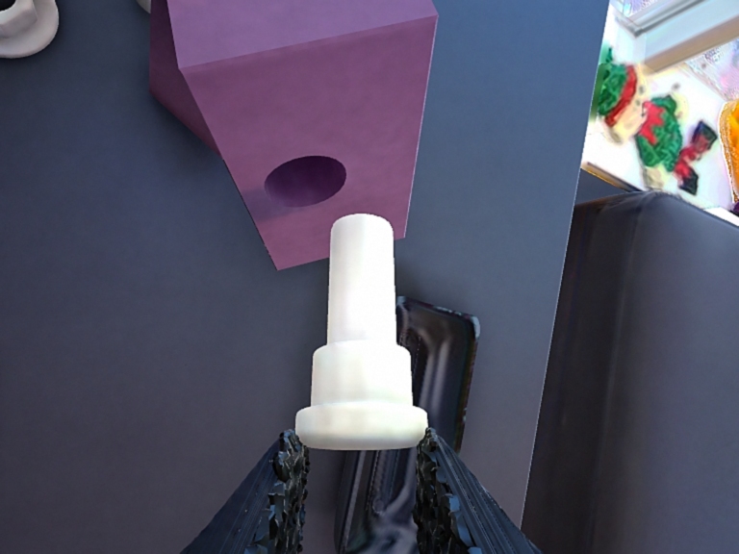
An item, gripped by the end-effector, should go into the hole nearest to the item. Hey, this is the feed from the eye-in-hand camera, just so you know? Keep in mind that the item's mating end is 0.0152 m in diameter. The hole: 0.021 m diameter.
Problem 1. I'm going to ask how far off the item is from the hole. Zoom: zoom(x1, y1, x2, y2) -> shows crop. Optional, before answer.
zoom(150, 60, 520, 430)
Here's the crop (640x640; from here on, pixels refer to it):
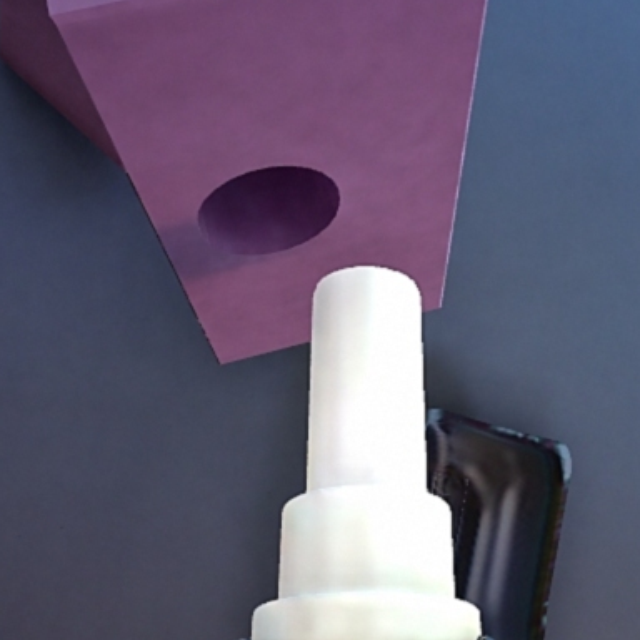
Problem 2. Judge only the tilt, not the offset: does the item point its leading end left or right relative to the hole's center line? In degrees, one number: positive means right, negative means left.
15
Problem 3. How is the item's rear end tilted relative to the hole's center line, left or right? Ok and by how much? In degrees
left, 15°
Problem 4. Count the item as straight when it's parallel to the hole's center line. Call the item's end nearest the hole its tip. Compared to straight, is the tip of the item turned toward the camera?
No
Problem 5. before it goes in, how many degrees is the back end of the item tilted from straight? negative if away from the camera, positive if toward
+4°
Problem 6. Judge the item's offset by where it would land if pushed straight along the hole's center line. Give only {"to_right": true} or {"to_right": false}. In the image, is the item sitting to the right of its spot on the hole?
{"to_right": true}
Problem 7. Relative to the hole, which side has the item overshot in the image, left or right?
Right
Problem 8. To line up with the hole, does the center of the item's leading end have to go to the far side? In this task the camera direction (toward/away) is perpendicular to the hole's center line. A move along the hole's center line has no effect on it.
no
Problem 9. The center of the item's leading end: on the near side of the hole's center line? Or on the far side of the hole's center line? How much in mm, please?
far side, 3 mm
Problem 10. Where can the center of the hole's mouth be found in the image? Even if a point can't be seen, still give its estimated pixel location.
x=270, y=213
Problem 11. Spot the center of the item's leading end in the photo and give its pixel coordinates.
x=366, y=291
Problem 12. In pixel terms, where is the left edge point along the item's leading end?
x=313, y=294
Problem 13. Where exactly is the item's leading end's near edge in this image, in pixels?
x=361, y=261
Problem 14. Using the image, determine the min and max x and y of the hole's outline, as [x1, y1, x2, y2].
[197, 165, 340, 254]
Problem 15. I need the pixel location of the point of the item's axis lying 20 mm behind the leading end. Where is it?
x=366, y=421
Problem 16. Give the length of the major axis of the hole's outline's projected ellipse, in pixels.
146 px
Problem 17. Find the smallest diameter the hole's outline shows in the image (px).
84 px
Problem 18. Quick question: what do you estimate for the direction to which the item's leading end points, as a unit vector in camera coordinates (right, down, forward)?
[-0.01, -0.90, 0.43]
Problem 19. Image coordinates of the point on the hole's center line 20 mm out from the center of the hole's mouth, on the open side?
x=303, y=333
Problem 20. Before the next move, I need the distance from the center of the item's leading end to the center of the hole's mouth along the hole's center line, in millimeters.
15 mm
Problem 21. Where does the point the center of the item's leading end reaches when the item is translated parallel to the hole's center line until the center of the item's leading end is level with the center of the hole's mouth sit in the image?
x=339, y=207
